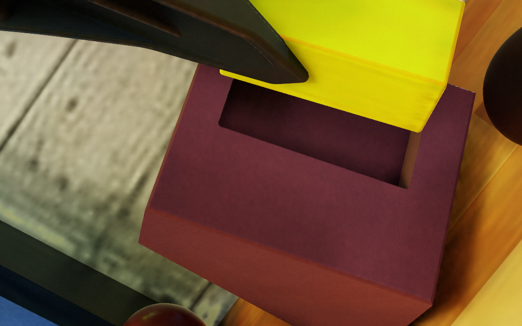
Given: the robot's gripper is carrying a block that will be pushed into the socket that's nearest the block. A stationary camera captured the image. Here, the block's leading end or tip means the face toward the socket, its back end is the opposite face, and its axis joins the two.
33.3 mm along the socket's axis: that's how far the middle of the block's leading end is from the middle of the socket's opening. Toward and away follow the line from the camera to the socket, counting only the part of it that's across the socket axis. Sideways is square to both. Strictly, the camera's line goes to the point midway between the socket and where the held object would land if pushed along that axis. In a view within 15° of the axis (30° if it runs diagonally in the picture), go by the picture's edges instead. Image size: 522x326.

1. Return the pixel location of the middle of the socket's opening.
[325, 114]
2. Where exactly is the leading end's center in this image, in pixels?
[331, 63]
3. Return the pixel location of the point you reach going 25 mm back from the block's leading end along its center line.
[346, 16]
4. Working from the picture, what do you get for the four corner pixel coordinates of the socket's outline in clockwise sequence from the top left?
[245, 41], [428, 103], [408, 190], [217, 125]
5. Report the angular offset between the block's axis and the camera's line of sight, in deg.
32°
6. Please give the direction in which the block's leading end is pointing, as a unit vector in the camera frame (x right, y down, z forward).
[-0.10, 0.41, 0.91]
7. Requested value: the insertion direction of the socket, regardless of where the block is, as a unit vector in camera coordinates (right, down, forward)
[-0.18, 0.40, 0.90]
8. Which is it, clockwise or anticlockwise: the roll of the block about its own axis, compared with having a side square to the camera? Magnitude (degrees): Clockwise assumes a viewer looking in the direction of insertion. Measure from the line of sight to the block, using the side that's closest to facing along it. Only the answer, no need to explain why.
Anticlockwise, 1°
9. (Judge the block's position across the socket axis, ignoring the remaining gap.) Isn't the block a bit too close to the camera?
Yes
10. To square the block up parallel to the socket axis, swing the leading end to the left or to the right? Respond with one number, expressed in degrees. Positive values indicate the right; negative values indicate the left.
-4
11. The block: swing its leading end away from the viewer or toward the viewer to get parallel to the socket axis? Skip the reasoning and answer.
Toward
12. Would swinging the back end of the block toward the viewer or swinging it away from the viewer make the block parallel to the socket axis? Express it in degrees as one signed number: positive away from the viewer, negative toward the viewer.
2
